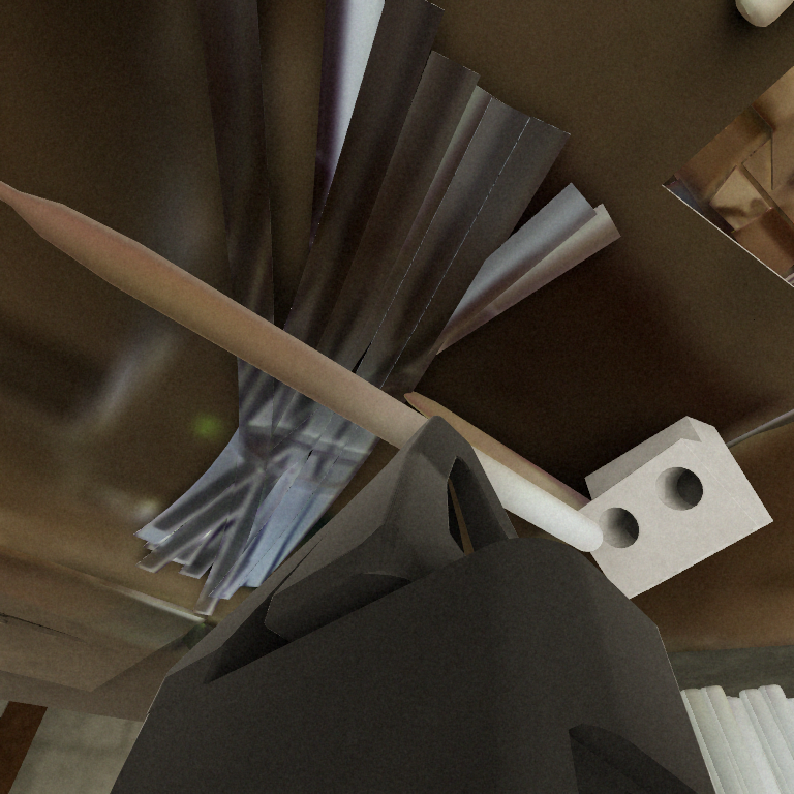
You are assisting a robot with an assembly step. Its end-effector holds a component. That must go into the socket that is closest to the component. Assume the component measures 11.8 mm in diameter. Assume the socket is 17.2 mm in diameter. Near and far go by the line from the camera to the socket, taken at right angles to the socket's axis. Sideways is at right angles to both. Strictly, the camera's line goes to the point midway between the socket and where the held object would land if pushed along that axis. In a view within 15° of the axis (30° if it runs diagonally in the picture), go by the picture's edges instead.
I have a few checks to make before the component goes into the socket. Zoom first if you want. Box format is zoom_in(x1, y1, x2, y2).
zoom_in(500, 450, 680, 630)
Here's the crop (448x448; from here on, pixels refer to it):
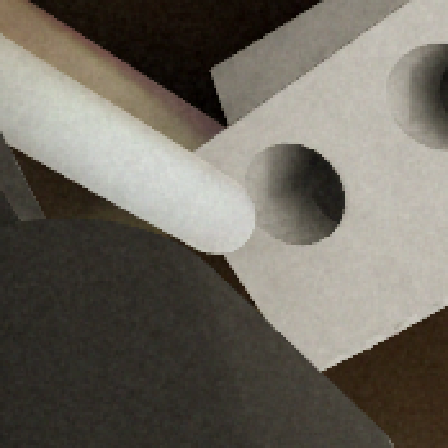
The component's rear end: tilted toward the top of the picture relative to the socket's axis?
Yes
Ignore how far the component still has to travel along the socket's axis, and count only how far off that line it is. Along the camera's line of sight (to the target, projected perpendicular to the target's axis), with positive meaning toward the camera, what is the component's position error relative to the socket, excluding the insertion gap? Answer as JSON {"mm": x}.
{"mm": 2}
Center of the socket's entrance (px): [292, 193]
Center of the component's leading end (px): [222, 218]
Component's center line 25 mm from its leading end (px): [142, 171]
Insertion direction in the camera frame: [0.70, 0.11, 0.70]
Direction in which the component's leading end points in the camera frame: [0.68, 0.43, 0.59]
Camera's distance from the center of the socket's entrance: 23.9 cm
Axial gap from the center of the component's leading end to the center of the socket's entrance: 34 mm
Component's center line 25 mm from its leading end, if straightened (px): [145, 234]
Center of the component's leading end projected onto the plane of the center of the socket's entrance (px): [305, 201]
